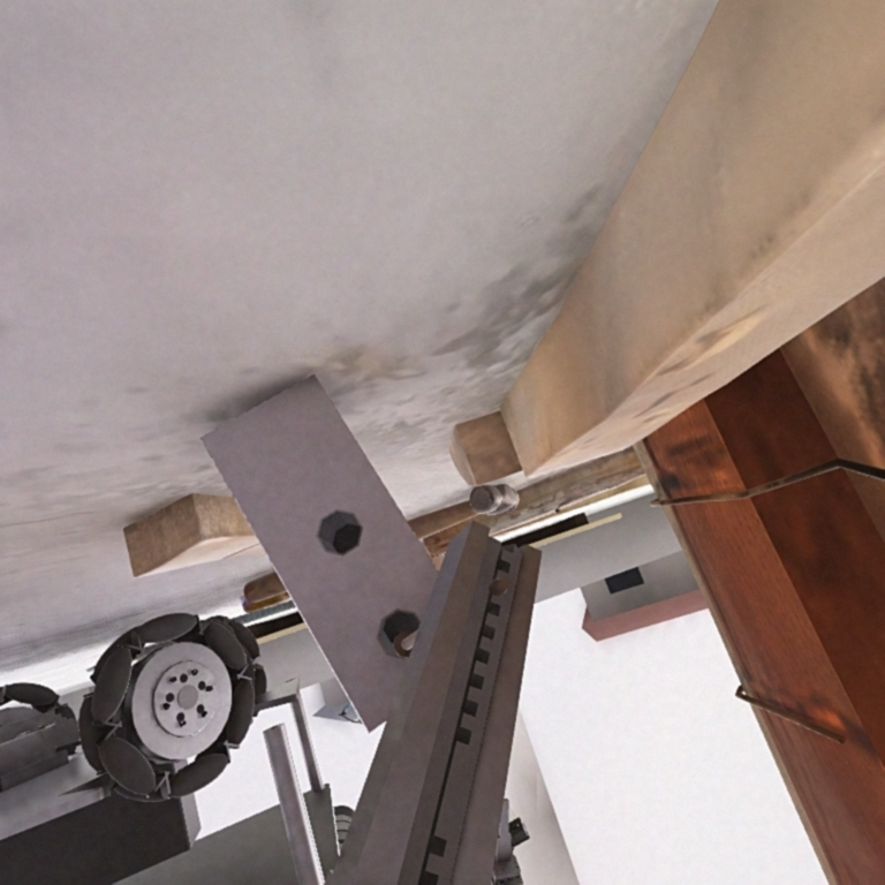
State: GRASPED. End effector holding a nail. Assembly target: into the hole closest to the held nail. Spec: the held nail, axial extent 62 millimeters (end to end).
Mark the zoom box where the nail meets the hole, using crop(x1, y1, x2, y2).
crop(340, 600, 460, 720)
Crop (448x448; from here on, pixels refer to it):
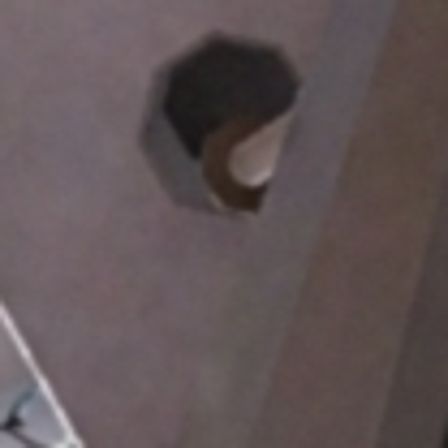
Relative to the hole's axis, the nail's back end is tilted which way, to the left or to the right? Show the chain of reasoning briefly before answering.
Leading end at (244, 166)
10 mm back along its center line: (287, 139)
If it were straight, that would be at (243, 181)
The difference has a component of 42.8 px to the right
At about 15.5 px/mm, that's 42.8 / 15.5 = 2.8 mm
Its back end leans asin(2.8 / 10) = 16° that way, so its leading end points to the left
Final answer: Right
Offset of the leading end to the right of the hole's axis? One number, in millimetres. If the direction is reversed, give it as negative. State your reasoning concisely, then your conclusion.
Leading end at (244, 166), hole at (227, 124)
Gap along the axis ≈ 3.4 mm
Pushed straight in, it lands at (244, 162)
Its miss has a component of 17.0 px to the right
Scale that way ≈ 14.19 px/mm
Offset = 17.0 / 14.19 = 1.2 mm
Final answer: 1.2
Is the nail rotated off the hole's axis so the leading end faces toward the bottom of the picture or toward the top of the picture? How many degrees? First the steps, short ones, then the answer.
Leading end at (244, 166)
10 mm back along its center line: (287, 139)
If it were straight, that would be at (243, 181)
The difference has a component of 40.6 px toward the top of the picture
At about 16.39 px/mm, that's 40.6 / 16.39 = 2.5 mm
Its back end leans asin(2.5 / 10) = 14° that way, so its leading end points toward the bottom of the picture
Final answer: Down, 14°
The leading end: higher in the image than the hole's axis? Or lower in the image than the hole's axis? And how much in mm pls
Lower, 2.5 mm
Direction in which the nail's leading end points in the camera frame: [-0.33, 0.47, 0.82]
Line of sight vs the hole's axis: 4°
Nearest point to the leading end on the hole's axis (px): (227, 127)
